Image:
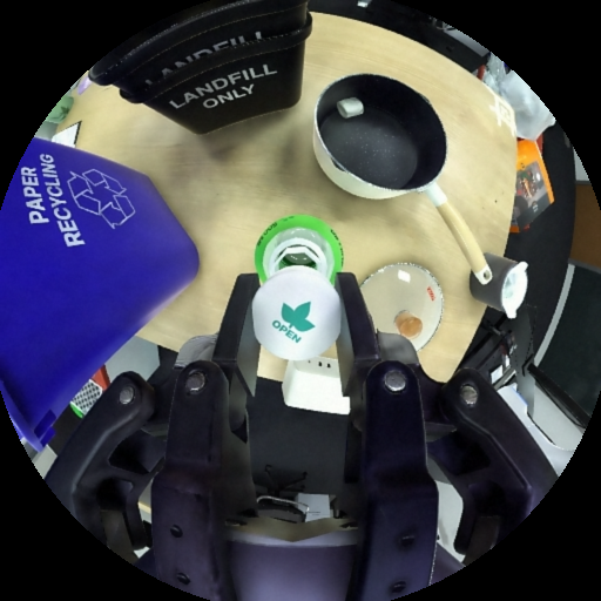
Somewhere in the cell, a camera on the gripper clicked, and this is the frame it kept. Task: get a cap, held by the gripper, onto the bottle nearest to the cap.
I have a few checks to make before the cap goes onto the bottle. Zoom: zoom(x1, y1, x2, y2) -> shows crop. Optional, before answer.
zoom(230, 200, 380, 350)
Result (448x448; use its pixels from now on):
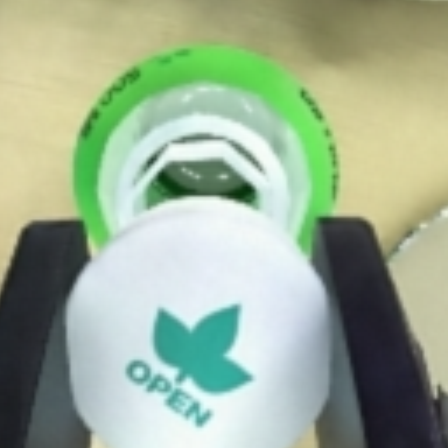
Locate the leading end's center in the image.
(202,308)
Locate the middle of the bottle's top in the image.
(199,223)
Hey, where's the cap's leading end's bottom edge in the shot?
(202,412)
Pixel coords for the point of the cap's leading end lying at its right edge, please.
(313,309)
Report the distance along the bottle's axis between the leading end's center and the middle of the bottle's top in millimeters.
Can't tell exactly from nearly end-on: roughly 14 to 25 mm. A side view would settle it.
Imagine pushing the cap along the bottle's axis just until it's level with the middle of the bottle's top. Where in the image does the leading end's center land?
(204,270)
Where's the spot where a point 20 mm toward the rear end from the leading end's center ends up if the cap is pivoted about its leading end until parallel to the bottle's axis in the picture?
(197,372)
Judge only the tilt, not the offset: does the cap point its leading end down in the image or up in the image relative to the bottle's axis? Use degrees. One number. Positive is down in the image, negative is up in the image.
+6
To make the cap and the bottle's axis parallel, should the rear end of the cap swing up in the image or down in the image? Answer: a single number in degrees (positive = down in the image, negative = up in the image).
+6
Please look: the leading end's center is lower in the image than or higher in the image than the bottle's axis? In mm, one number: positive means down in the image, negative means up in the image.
+7.7
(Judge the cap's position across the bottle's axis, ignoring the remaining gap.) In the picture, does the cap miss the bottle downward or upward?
It misses downward in the picture.
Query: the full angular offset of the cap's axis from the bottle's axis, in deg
6 deg
